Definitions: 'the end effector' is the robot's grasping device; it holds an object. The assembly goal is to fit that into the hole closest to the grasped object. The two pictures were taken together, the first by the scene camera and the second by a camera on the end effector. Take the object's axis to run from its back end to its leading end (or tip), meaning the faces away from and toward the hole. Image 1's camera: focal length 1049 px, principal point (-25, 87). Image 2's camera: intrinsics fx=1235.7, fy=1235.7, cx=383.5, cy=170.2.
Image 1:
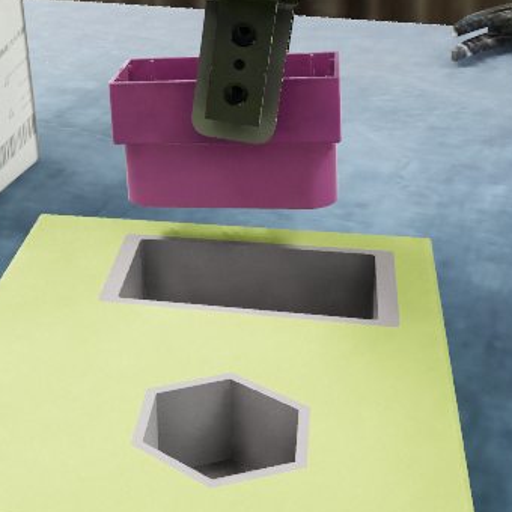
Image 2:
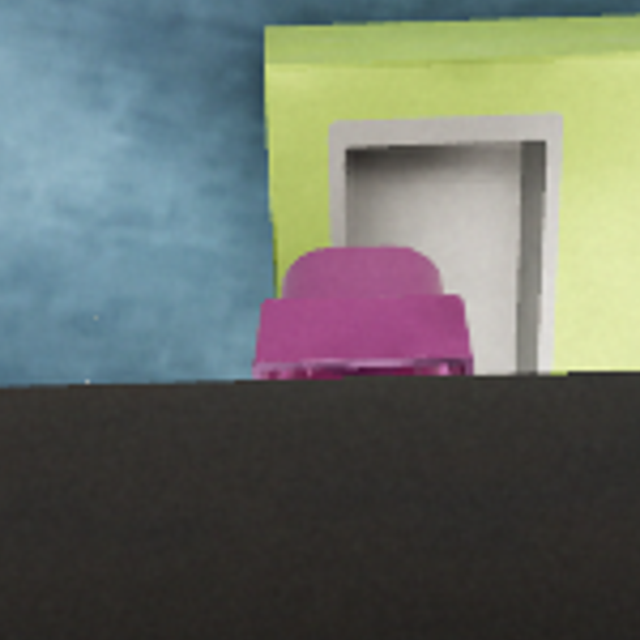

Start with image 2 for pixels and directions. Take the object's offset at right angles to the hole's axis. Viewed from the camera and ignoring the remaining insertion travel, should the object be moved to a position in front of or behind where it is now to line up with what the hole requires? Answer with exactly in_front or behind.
in_front
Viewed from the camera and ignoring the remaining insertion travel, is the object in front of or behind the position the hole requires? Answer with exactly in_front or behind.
behind
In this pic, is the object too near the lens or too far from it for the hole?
Too far
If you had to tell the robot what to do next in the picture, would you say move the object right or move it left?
I'd say move it right.
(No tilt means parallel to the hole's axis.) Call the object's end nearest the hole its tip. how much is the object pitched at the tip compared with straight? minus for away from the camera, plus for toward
+2°
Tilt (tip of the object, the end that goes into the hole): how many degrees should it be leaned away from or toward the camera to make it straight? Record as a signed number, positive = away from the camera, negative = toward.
2°
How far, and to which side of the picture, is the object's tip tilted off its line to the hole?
4° to the right
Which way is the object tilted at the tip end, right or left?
Right
